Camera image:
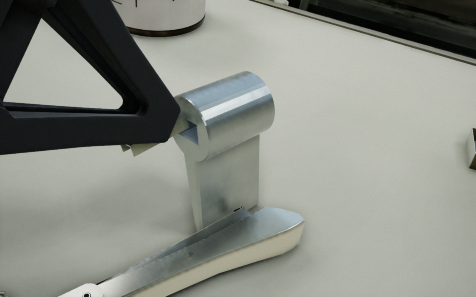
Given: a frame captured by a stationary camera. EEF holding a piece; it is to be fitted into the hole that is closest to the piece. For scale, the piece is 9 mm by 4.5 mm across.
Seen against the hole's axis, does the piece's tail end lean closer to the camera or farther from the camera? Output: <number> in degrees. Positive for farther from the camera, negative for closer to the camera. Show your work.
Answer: If it were straight, the piece would be seen about 61° from end-on
It's seen about 63° from end-on
Its tail end leans 63 - 61 = 2° farther from the camera, so its leading end points closer to the camera
So: 2

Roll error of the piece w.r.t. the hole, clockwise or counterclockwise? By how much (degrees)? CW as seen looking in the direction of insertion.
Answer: 11° counterclockwise

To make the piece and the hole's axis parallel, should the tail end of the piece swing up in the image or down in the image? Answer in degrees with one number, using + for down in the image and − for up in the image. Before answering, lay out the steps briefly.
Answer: Leading end at [181, 120]
20 mm back along its center line: [138, 142]
If it were straight, that would be at [136, 138]
The difference has a component of 4.4 px down in the image
At about 2.73 px/mm, that's 4.4 / 2.73 = 1.6 mm
Its tail end leans asin(1.6 / 20) = 5° that way, so its leading end points up in the image
So: -5

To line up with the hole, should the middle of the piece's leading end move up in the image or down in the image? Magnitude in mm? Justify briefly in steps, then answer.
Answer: Leading end at [181, 120], hole at [187, 129]
Gap along the axis ≈ 1.8 mm
Pushed straight in, it lands at [185, 119]
Its miss has a component of 10.4 px up in the image
Scale that way ≈ 2.54 px/mm
Offset = 10.4 / 2.54 = 4.1 mm
So: 4.1 mm down
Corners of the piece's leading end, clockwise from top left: [173, 113], [186, 117], [189, 127], [176, 124]
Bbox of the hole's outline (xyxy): [176, 114, 198, 145]
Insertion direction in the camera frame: [0.74, -0.36, 0.56]
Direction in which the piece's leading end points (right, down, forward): [0.73, -0.44, 0.52]
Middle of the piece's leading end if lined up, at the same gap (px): [183, 131]
